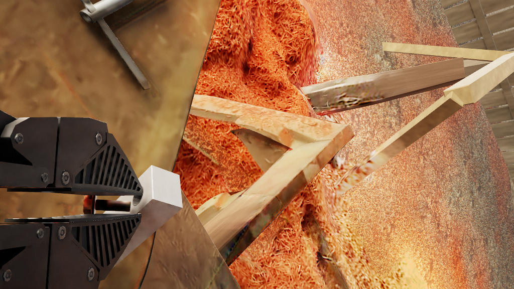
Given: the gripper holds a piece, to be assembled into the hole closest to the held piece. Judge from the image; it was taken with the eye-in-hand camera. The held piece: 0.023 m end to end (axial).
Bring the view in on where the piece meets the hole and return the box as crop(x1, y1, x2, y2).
crop(70, 160, 170, 260)
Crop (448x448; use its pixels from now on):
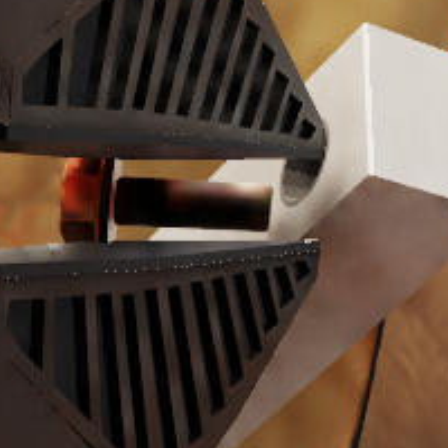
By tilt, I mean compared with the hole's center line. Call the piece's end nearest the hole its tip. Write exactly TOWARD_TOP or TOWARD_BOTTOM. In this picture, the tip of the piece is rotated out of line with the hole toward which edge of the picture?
TOWARD_TOP
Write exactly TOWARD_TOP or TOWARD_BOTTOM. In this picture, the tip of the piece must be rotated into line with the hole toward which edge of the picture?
TOWARD_BOTTOM
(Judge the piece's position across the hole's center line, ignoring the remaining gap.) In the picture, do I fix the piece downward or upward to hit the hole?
Fix it upward in the picture.
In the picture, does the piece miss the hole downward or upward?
It misses downward in the picture.
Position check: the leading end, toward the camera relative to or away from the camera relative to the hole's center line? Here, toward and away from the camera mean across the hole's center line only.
toward
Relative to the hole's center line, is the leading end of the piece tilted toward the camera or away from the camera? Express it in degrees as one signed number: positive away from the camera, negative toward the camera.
-25
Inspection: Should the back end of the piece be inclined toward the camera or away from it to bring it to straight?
The back end should be inclined 25° toward the camera.
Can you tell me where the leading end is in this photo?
(271, 208)
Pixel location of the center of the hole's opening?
(304, 162)
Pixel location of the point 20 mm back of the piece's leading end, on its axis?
(90, 203)
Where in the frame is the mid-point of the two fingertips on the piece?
(203, 199)
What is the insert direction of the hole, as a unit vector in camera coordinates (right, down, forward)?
[0.70, 0.35, 0.62]
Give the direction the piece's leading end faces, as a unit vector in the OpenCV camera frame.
[0.95, 0.07, 0.29]
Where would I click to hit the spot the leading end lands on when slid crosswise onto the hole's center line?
(284, 156)
